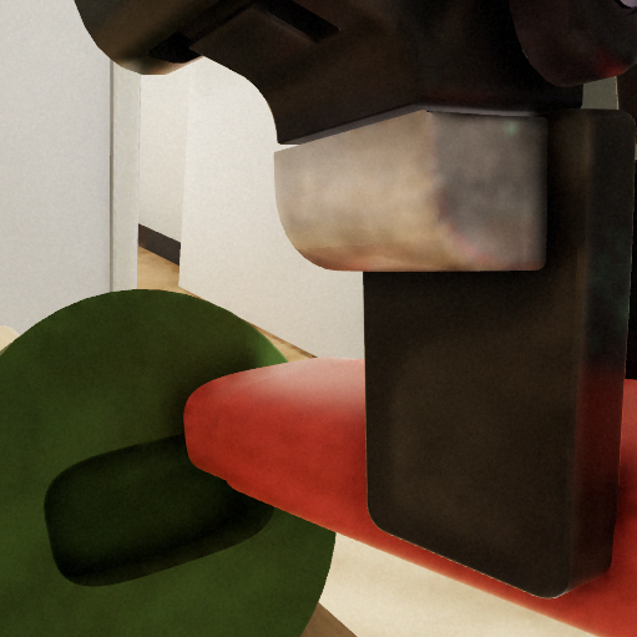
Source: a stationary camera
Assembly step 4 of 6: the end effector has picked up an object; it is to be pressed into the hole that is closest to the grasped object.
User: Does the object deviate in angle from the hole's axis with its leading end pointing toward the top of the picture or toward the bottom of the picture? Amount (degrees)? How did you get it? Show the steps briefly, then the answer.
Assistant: Leading end at [277, 412]
50 mm back along its center line: [514, 465]
If it were straight, that would be at [514, 374]
The difference has a component of 90.6 px toward the bottom of the picture
At about 8.13 px/mm, that's 90.6 / 8.13 = 11.1 mm
Its back end leans asin(11.1 / 50) = 13° that way, so its leading end points toward the top of the picture
Answer: up, 13°
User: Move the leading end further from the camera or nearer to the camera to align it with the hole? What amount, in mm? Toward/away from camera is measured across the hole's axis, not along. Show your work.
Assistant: Leading end at [277, 412], hole at [169, 501]
Gap along the axis ≈ 5.3 mm
Pushed straight in, it lands at [261, 414]
Its miss has a component of 97.9 px further from the camera
Scale that way ≈ 4.61 px/mm
Offset = 97.9 / 4.61 = 21.2 mm
Answer: nearer, 21.2 mm
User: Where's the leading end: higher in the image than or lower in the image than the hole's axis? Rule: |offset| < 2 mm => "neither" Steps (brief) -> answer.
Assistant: Leading end at [277, 412], hole at [169, 501]
Gap along the axis ≈ 5.3 mm
Pushed straight in, it lands at [261, 414]
Its miss has a component of 80.6 px toward the top of the picture
Scale that way ≈ 5.37 px/mm
Offset = 80.6 / 5.37 = 15.0 mm
Answer: higher
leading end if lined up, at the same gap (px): [183, 502]
